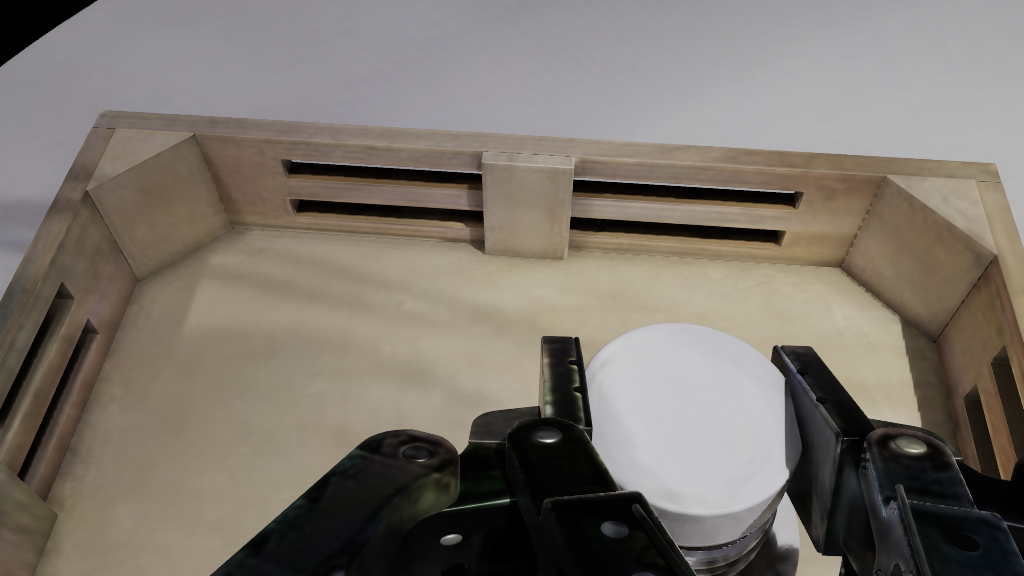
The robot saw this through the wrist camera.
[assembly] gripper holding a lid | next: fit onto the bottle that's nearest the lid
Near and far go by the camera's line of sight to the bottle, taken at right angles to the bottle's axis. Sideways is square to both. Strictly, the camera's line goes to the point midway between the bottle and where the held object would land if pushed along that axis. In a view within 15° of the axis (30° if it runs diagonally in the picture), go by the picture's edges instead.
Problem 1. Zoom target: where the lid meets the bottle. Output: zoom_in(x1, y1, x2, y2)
zoom_in(510, 216, 870, 576)
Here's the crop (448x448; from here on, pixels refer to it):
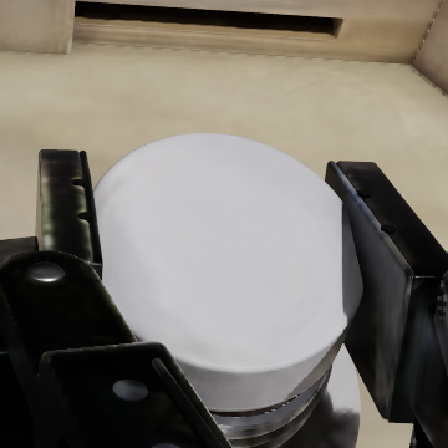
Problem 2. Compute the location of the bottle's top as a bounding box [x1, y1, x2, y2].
[112, 219, 337, 428]
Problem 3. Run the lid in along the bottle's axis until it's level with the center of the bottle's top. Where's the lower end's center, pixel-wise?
(198, 318)
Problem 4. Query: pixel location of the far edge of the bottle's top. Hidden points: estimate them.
(255, 227)
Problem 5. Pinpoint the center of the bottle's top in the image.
(223, 317)
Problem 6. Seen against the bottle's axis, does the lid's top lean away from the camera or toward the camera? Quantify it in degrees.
away, 5°
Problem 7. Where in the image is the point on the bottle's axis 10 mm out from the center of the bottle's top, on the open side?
(234, 289)
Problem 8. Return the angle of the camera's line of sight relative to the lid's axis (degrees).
33°
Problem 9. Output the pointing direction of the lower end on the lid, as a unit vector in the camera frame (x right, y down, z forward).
[-0.02, 0.66, 0.75]
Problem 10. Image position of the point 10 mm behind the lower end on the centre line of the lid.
(221, 246)
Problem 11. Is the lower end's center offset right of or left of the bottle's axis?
left
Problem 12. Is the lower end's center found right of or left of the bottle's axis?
left
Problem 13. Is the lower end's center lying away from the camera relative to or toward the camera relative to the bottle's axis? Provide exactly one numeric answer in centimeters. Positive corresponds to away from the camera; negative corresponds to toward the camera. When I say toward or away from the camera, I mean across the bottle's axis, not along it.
-0.2
